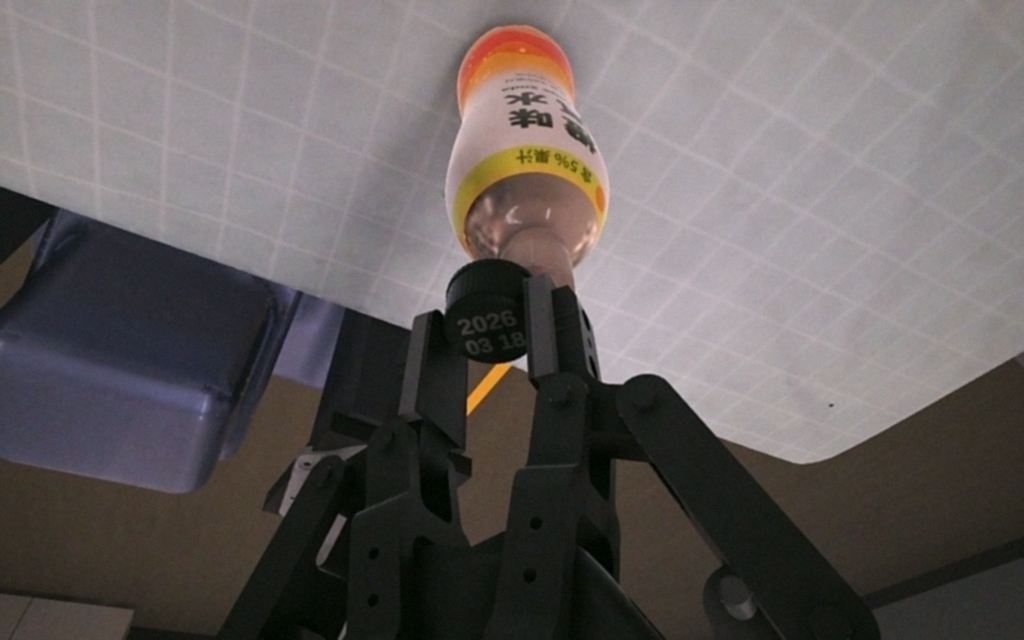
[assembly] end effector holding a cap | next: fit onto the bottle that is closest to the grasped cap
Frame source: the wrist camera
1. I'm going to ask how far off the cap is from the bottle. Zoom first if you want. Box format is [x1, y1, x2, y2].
[350, 140, 620, 410]
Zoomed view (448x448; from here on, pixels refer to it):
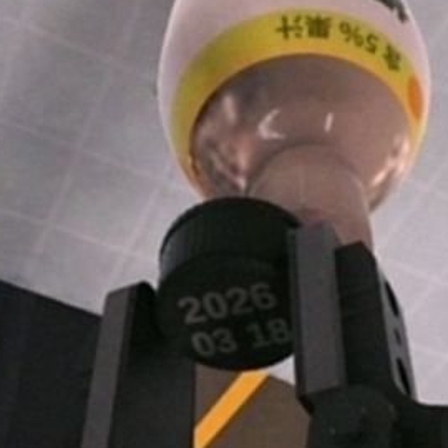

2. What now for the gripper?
Swing the cap's rear end 4° to the right and 4° away from the viewer, pivoting on its leading end. Shift the cap 14.0 mm to the right and 5.0 mm away from the viewer. Then guide it straight on.
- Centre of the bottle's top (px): [311, 256]
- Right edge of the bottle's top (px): [374, 252]
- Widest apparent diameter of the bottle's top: 124 px
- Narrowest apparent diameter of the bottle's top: 93 px
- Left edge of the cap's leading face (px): [160, 262]
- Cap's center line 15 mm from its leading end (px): [234, 313]
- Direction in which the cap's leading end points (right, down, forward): [0.04, -0.65, 0.75]
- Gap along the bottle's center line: 5.7 mm
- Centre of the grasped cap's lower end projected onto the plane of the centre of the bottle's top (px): [239, 241]
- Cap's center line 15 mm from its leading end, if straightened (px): [241, 317]
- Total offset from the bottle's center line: 14.9 mm
